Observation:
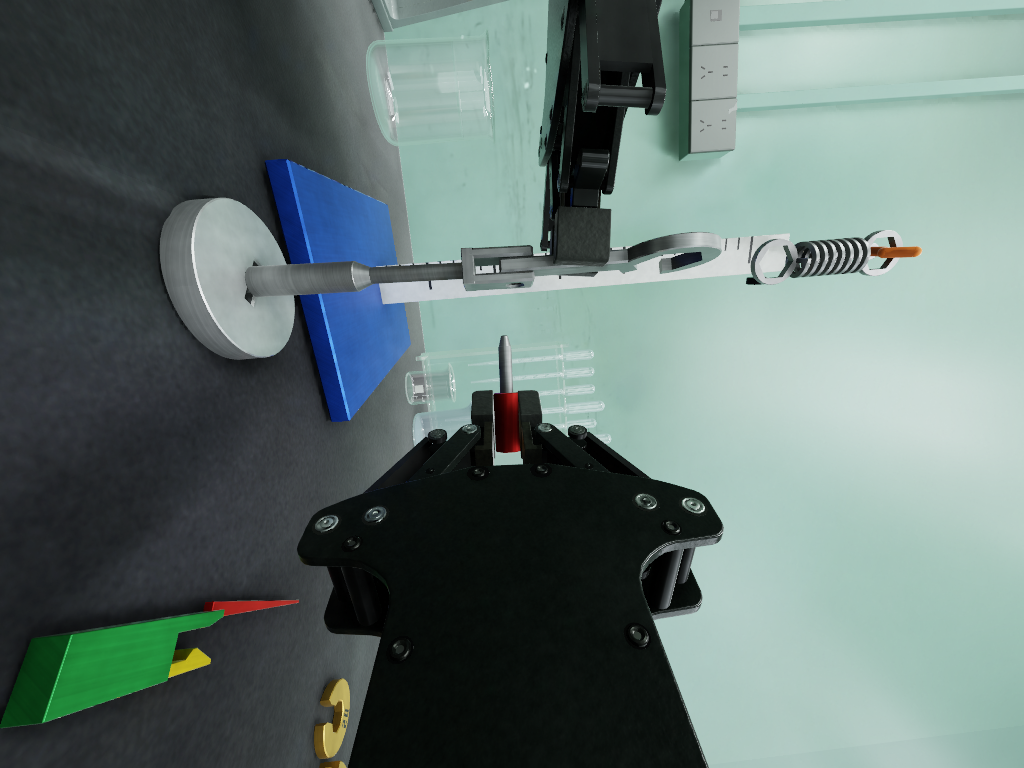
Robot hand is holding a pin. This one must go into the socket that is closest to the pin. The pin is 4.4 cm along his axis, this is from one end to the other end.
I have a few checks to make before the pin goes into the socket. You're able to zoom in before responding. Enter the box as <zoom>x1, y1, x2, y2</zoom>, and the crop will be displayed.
<zoom>420, 270, 580, 430</zoom>
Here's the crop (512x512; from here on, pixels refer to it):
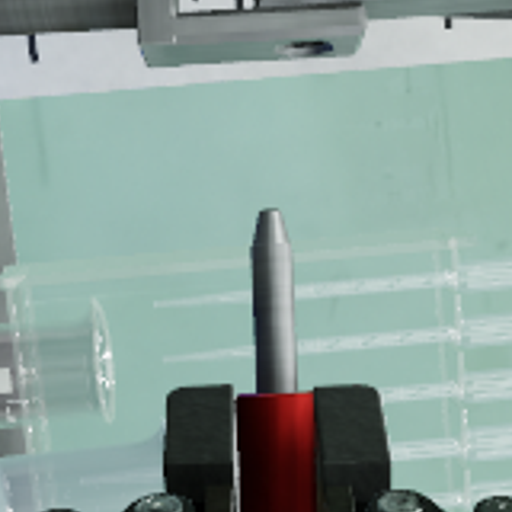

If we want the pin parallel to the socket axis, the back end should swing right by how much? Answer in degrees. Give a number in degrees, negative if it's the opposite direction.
1.1

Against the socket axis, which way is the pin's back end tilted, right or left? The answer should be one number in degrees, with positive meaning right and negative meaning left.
-1.1

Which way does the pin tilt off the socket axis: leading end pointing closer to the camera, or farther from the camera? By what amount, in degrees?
farther, 0.6°

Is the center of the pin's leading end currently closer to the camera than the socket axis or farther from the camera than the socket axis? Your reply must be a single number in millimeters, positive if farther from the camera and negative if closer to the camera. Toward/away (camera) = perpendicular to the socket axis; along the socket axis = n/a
1.4
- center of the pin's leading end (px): (269, 209)
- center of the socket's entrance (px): (304, 48)
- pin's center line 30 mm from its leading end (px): (280, 462)
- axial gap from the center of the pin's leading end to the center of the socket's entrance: 18.5 mm
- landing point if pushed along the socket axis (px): (260, 53)
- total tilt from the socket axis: 1.3°
